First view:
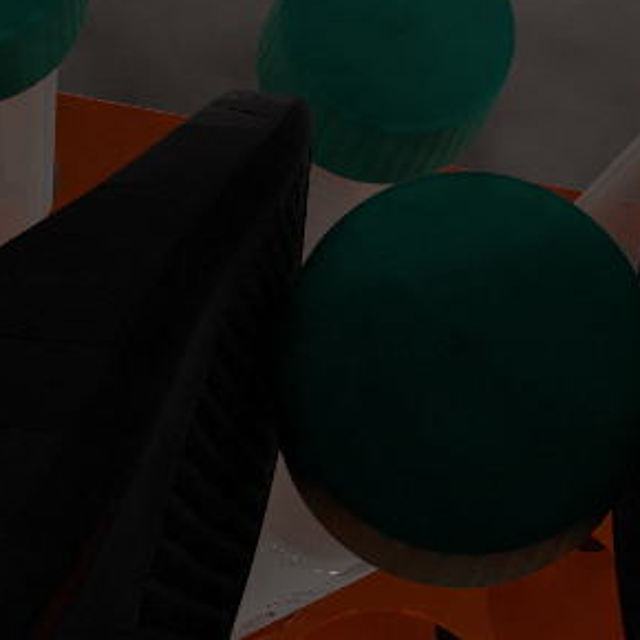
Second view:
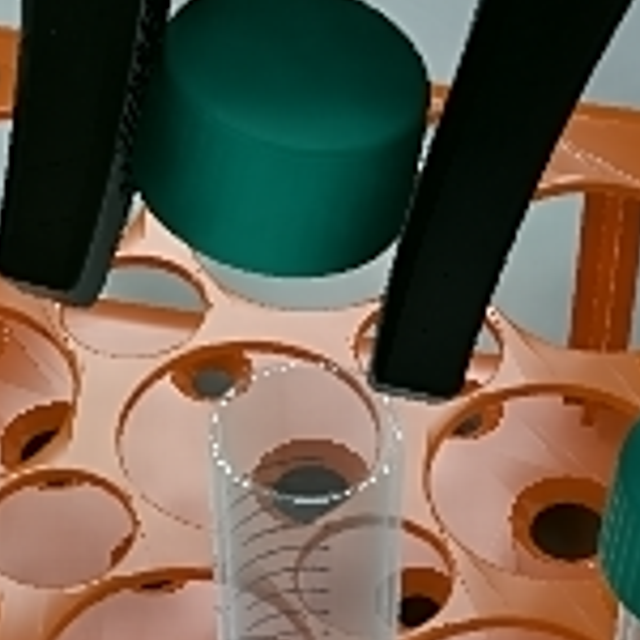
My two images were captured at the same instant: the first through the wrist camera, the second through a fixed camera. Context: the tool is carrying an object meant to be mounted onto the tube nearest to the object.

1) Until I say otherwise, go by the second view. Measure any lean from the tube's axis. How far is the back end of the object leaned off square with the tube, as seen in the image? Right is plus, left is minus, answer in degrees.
11°
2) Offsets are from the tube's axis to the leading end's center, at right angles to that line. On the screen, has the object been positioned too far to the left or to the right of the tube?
It has been positioned too far to the left.
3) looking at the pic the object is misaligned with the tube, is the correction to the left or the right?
to the right
